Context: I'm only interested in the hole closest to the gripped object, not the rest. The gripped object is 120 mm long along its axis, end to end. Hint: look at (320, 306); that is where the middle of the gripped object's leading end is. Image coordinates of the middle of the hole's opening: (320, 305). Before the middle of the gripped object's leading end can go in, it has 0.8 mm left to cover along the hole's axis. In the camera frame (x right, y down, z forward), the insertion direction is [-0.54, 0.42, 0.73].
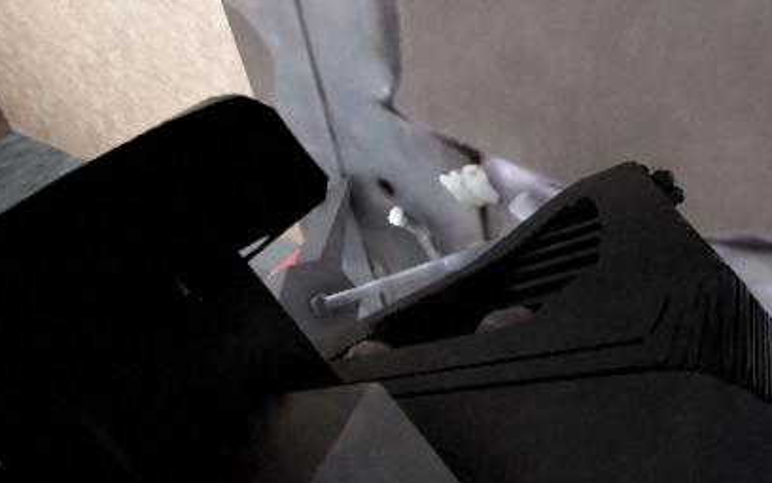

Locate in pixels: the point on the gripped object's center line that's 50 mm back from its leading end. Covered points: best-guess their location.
(416, 272)
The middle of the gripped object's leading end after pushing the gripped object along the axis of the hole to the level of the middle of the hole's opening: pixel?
(318, 306)
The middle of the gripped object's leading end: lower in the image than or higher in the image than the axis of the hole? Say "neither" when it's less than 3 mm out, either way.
neither
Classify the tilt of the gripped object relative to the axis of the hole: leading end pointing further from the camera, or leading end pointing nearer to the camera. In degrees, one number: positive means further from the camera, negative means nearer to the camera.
-4.3
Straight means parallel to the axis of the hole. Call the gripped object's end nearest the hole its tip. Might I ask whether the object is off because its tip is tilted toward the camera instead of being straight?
Yes
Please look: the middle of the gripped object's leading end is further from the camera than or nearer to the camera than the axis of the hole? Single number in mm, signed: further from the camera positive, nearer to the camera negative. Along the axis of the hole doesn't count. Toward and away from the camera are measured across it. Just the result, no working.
-0.6
